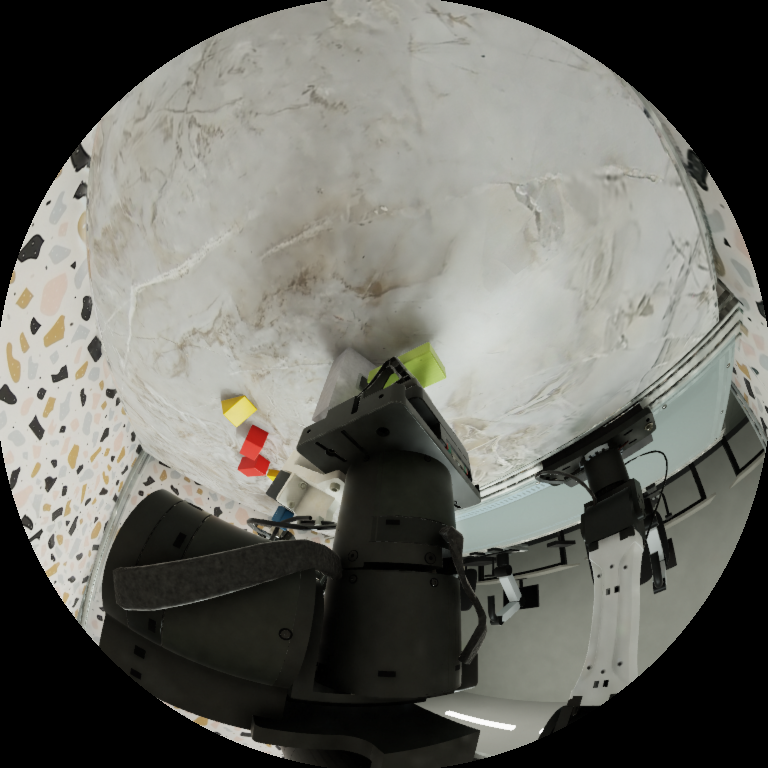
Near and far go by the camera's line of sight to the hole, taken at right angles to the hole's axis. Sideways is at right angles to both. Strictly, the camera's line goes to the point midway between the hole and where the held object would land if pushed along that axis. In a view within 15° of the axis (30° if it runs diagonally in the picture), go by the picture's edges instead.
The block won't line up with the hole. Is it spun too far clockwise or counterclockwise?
It's spun 5° too far clockwise.

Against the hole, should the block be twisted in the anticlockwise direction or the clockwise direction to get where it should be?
anticlockwise

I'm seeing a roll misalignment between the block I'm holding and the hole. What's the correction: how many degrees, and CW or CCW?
5° CCW

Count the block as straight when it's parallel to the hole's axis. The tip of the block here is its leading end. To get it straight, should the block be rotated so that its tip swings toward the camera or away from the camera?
Away from the camera

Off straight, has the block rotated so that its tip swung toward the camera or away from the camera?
Toward the camera

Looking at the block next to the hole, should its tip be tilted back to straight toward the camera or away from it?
Its tip should be tilted back away from the camera.

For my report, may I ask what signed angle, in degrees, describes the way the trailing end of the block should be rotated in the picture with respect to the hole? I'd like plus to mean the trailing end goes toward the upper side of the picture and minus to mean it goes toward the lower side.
+10°

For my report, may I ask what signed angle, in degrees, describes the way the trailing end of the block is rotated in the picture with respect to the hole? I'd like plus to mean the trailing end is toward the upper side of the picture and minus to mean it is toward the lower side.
-10°
